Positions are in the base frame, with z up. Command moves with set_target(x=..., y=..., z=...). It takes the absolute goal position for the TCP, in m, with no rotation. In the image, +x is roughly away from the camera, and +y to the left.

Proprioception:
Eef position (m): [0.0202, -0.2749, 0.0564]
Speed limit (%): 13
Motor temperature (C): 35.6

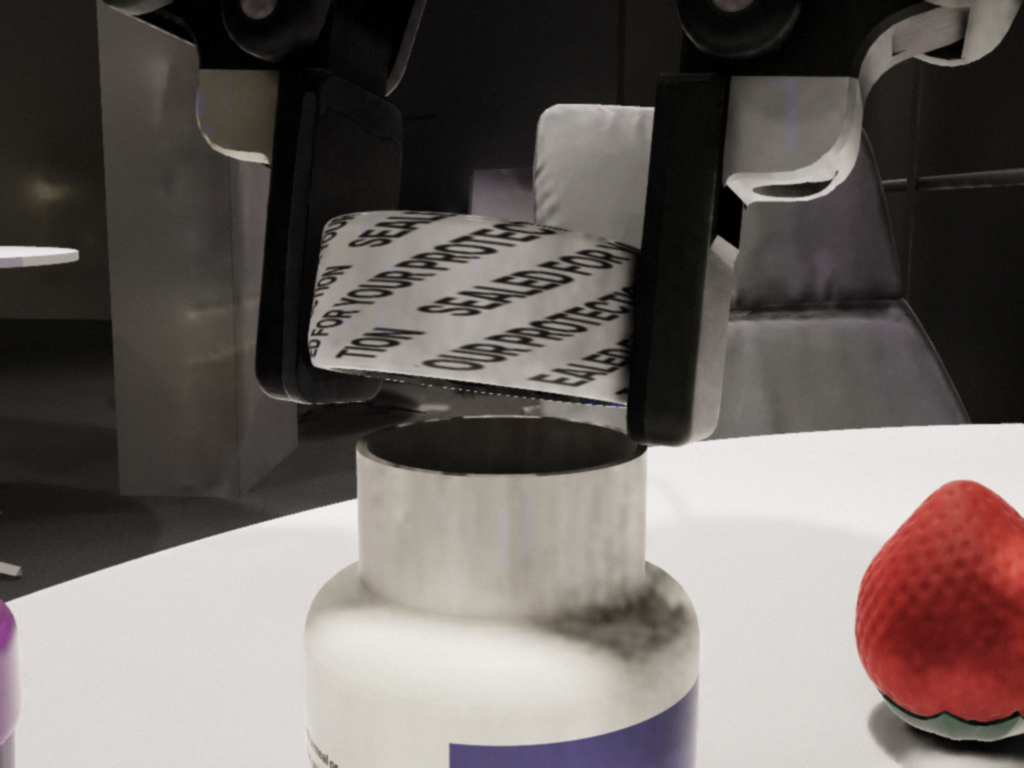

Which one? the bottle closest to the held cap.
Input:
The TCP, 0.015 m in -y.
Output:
set_target(x=0.0202, y=-0.2899, z=0.0564)
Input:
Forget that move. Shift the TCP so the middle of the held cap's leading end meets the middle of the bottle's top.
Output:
set_target(x=0.0206, y=-0.2775, z=0.0499)
